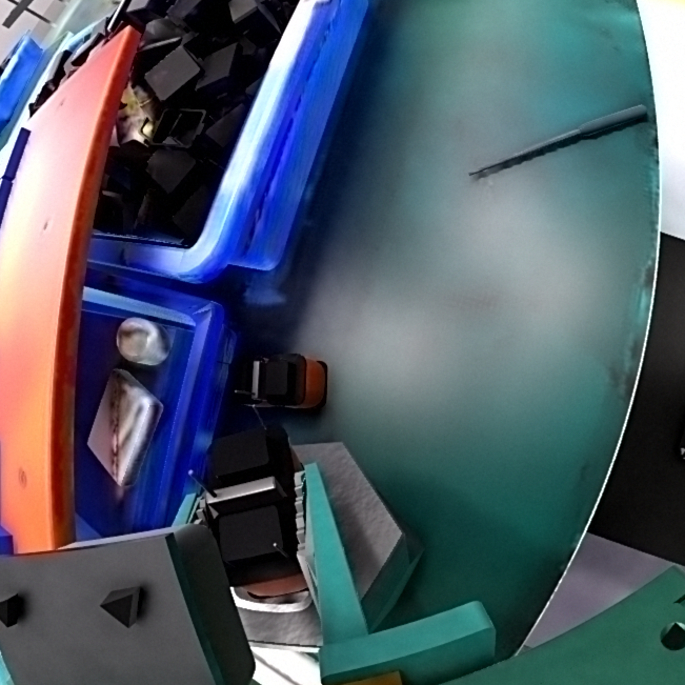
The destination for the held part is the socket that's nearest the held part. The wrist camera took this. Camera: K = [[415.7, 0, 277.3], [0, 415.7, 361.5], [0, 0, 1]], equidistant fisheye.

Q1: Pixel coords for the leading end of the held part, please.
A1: [277, 527]
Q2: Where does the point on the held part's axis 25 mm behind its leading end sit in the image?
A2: [257, 505]
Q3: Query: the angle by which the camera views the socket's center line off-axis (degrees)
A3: 27
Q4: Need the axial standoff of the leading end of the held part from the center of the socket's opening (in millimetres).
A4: 11
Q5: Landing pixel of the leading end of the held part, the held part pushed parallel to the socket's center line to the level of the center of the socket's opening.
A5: [286, 537]
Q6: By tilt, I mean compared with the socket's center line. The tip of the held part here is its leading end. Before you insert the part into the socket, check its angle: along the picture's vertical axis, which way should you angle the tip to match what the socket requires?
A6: Down
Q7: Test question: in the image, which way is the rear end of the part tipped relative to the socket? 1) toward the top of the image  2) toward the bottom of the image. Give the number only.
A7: 2
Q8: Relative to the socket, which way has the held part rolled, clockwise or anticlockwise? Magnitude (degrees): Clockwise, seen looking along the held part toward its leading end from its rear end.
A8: 15° anticlockwise
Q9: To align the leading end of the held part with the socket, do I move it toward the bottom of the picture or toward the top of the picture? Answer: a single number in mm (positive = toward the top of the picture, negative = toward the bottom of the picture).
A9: +1
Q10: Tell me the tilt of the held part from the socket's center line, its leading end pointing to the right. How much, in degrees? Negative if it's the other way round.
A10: -3
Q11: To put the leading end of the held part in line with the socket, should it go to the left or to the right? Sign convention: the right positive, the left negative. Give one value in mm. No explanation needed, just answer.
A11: -4
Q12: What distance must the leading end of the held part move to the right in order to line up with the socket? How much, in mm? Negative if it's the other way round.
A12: -4
